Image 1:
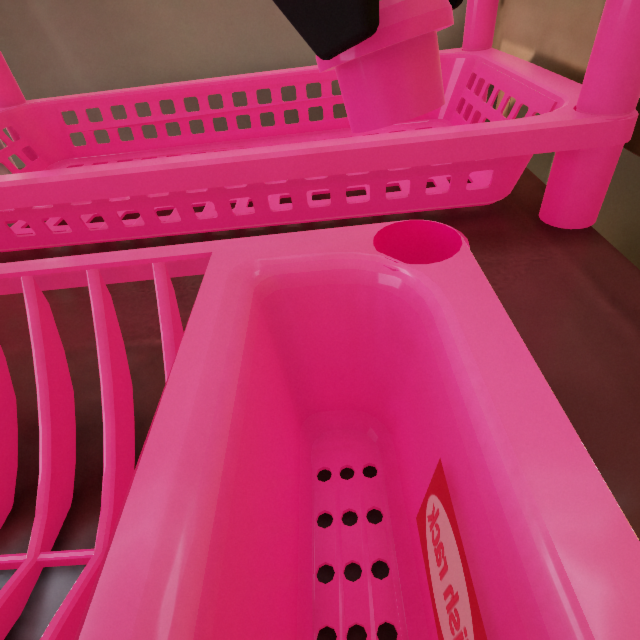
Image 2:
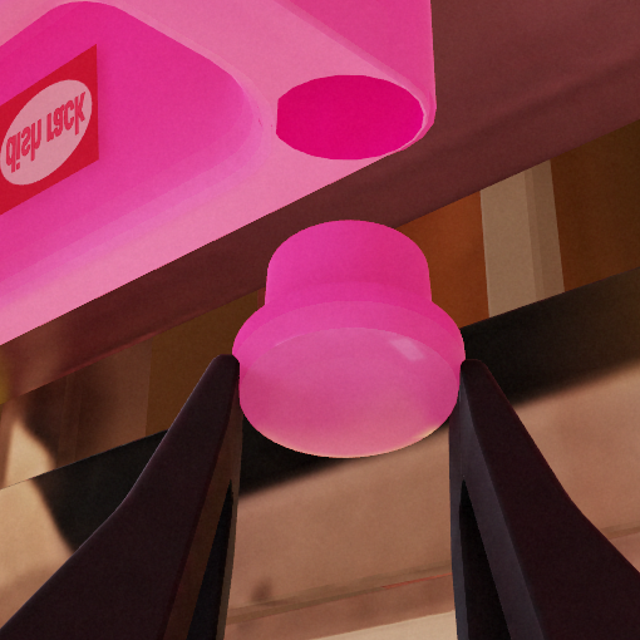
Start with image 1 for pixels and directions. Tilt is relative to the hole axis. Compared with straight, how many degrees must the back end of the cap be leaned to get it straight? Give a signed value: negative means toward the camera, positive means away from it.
-9°
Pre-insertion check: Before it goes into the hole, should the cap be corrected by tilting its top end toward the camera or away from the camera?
Its top end should be tilted 9° toward the camera.
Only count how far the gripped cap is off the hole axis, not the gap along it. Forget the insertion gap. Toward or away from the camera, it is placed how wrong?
Too far away from the camera
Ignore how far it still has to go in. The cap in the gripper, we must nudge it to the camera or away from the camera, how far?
To the camera, 4 mm.
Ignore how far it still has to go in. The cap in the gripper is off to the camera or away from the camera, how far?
Away from the camera, 4 mm.
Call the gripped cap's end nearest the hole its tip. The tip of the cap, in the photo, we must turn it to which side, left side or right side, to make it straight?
left
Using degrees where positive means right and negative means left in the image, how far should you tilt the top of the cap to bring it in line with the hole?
13°
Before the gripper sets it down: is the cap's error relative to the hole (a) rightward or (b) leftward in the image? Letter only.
b
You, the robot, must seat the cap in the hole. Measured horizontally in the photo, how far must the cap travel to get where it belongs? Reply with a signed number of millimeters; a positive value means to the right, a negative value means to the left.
+6 mm
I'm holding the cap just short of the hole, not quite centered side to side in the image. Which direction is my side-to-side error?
Leftward.
